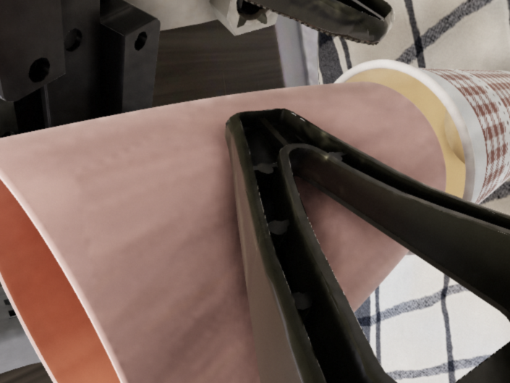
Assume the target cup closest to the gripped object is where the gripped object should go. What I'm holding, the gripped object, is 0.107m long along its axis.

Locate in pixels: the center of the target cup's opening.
(380, 163)
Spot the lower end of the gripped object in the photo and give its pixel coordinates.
(371, 164)
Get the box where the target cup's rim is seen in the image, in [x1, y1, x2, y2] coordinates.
[317, 69, 462, 249]
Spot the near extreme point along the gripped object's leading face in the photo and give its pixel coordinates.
(441, 139)
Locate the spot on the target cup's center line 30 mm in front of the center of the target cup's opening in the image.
(322, 183)
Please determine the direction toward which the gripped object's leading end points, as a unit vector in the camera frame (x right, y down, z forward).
[0.65, -0.35, 0.67]
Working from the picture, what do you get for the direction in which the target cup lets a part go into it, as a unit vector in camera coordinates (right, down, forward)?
[0.72, -0.28, 0.64]
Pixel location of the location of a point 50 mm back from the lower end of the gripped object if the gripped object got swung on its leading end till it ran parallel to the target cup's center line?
(257, 204)
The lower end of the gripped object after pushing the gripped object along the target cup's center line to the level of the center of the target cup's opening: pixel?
(384, 160)
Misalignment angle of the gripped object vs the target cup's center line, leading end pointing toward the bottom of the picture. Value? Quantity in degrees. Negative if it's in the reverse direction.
-5
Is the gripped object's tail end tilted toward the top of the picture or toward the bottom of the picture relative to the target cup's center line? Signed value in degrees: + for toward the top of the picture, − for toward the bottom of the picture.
-5
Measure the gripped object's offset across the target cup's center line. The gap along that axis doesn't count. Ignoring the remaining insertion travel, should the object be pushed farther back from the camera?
Yes.
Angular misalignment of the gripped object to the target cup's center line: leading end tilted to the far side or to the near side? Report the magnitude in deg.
Far side, 3°
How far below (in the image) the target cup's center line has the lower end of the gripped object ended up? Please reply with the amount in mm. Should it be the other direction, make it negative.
0
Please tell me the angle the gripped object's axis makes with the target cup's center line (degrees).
6°
